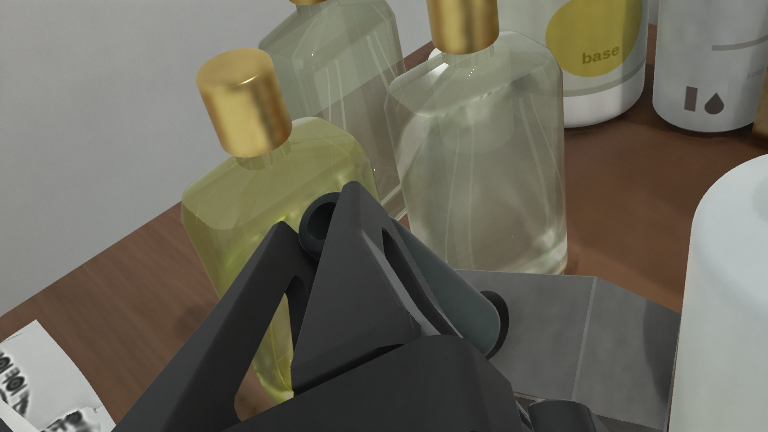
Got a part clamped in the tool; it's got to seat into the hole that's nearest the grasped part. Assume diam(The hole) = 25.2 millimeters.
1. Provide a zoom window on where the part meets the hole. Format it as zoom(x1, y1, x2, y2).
zoom(390, 212, 610, 432)
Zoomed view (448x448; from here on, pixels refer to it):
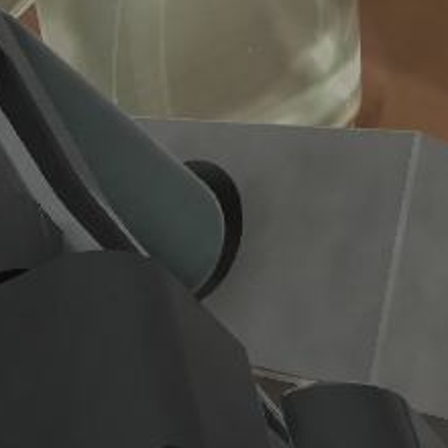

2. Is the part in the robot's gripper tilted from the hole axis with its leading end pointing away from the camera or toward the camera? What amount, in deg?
14.8 degrees away

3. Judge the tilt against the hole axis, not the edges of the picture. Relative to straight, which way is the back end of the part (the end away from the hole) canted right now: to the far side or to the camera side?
Camera side

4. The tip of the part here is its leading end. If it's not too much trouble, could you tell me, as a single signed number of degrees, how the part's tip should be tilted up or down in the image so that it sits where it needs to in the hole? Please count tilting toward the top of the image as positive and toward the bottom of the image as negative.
+10.7°

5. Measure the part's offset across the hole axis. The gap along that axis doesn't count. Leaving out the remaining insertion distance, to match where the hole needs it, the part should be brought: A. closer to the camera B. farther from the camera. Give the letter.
B

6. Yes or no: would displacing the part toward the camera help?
No

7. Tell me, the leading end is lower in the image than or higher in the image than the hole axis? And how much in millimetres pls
3 mm lower

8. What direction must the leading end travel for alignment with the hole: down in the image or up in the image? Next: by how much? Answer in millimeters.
3 mm up
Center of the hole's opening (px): (185, 232)
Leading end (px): (160, 242)
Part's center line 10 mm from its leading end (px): (132, 221)
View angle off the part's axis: 32.5 degrees
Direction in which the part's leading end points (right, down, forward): [0.52, 0.45, 0.73]
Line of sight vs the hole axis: 45.0 degrees
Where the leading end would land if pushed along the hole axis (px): (215, 260)
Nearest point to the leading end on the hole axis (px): (130, 214)
